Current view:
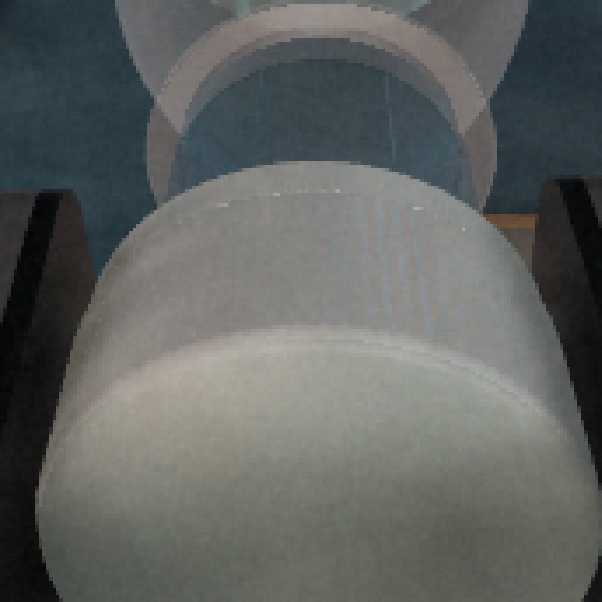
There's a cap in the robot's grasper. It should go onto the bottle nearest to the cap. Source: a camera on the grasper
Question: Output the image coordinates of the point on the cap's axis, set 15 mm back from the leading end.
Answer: (316, 534)
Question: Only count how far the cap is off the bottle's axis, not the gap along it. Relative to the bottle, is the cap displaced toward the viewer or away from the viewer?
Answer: Toward the viewer
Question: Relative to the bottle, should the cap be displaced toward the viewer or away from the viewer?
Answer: Away from the viewer
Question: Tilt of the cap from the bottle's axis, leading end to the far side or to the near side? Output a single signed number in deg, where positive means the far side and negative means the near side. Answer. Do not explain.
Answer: 0
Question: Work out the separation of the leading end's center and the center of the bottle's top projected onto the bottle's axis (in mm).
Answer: 11.0 mm
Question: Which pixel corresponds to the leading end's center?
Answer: (313, 351)
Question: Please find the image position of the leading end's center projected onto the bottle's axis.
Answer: (319, 384)
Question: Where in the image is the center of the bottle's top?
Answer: (319, 282)
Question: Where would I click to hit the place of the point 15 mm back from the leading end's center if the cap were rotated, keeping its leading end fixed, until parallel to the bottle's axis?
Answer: (313, 535)
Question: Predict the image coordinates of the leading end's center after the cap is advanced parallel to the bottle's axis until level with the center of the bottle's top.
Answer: (314, 251)
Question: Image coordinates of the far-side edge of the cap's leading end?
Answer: (314, 510)
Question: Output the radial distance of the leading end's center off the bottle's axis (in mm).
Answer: 2.9 mm
